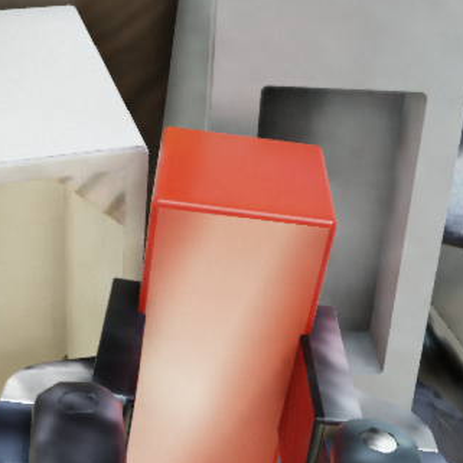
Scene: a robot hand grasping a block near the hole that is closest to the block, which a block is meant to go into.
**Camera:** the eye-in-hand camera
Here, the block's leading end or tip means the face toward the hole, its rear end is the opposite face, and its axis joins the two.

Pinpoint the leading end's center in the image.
(219, 272)
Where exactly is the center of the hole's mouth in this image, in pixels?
(326, 240)
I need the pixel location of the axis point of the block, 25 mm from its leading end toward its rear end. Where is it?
(219, 347)
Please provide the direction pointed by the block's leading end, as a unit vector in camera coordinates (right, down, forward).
[0.02, -0.53, 0.85]
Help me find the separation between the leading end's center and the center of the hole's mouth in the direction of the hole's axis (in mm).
3.2 mm
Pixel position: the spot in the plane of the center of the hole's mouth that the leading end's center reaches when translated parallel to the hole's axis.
(218, 264)
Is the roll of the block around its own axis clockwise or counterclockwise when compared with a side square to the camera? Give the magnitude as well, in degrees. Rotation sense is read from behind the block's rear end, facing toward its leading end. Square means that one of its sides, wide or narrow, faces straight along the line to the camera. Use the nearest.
Clockwise, 9°
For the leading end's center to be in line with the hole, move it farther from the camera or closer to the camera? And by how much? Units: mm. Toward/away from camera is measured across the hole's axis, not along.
Closer, 1.8 mm
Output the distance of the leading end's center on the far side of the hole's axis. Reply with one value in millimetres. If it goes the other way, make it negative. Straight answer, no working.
1.8
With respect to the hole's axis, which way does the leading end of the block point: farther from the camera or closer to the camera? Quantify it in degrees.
Closer, 6°
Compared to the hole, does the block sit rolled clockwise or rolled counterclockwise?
Clockwise
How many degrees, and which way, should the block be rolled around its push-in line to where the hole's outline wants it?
5° counterclockwise.
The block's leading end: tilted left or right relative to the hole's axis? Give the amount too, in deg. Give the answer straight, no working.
Right, 1°
